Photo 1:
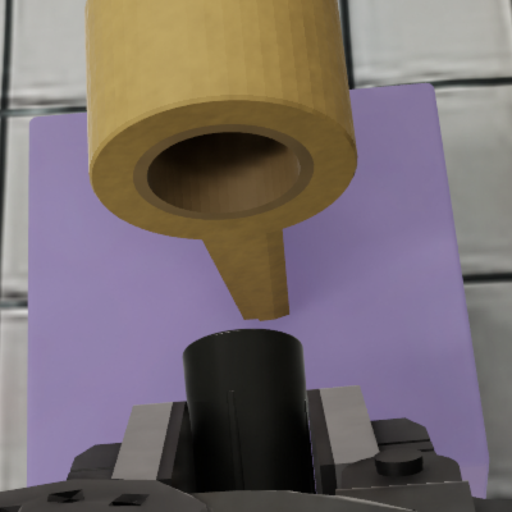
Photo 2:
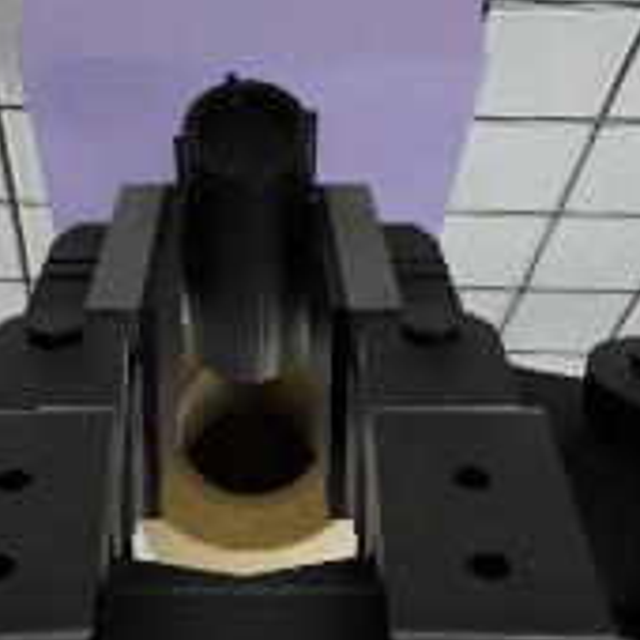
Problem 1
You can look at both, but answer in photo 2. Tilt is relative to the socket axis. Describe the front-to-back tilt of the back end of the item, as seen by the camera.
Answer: Leaning away from the camera
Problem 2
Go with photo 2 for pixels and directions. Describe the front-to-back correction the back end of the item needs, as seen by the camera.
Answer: Leaning toward the camera
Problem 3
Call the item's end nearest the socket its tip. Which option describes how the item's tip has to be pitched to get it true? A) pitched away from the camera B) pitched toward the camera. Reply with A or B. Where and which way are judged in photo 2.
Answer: A
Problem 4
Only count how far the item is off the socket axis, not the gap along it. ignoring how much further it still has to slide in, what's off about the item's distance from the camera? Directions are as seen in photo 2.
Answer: it's too far
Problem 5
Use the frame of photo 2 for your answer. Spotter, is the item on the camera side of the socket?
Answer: No
